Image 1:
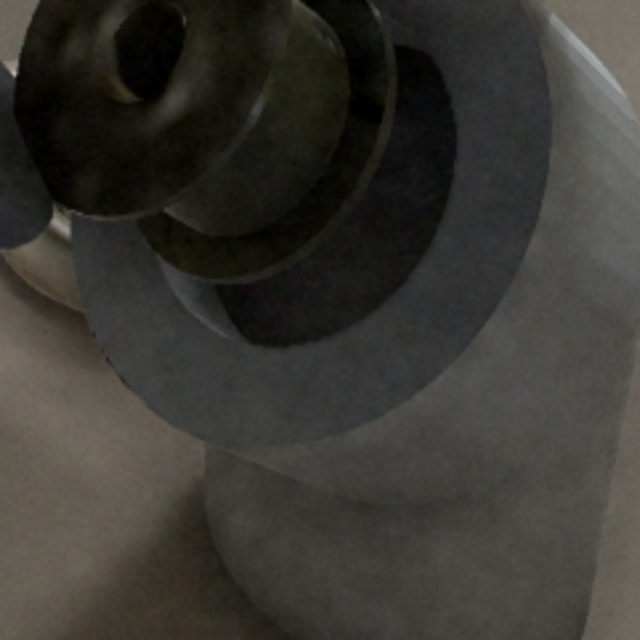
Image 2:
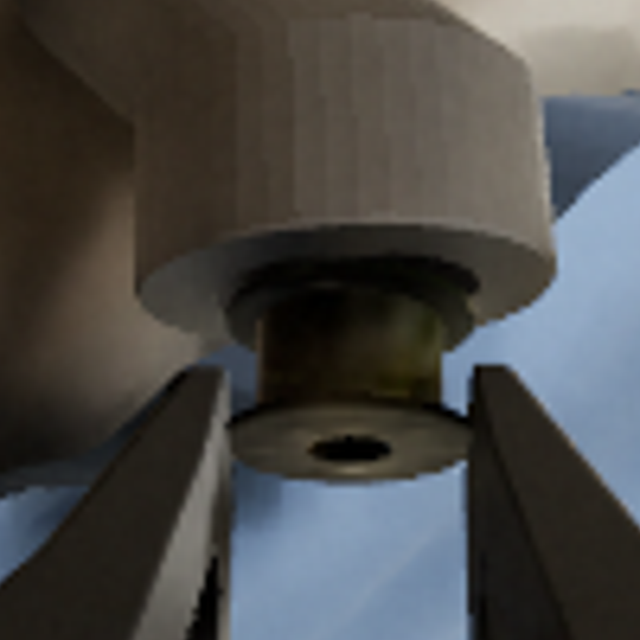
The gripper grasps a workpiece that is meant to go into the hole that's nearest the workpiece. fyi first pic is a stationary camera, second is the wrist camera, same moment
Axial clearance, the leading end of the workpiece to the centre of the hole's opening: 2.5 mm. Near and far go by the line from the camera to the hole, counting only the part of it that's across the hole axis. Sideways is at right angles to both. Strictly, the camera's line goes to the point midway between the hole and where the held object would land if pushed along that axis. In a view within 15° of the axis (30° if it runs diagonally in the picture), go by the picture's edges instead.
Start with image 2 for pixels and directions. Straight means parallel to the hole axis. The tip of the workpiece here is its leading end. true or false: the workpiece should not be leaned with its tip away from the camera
true
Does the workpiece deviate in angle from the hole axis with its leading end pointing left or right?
Right
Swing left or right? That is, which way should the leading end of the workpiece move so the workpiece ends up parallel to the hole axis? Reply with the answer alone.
Left
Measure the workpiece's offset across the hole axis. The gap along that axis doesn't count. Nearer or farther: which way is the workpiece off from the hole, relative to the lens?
Nearer
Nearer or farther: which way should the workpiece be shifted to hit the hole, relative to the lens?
Farther
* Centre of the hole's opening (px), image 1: x=297, y=173
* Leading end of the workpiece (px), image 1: x=261, y=127
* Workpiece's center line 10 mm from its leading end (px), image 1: x=158, y=59
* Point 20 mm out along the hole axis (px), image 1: x=116, y=54
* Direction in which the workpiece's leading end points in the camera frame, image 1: [0.54, 0.16, 0.82]
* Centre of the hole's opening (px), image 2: x=347, y=294
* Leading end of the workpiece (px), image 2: x=350, y=314
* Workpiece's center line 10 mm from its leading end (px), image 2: x=350, y=429
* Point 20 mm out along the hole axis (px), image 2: x=359, y=529
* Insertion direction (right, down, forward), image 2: [-0.04, -0.90, 0.44]
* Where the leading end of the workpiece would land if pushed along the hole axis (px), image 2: x=349, y=285
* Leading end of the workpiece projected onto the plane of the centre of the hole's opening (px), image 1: x=281, y=141
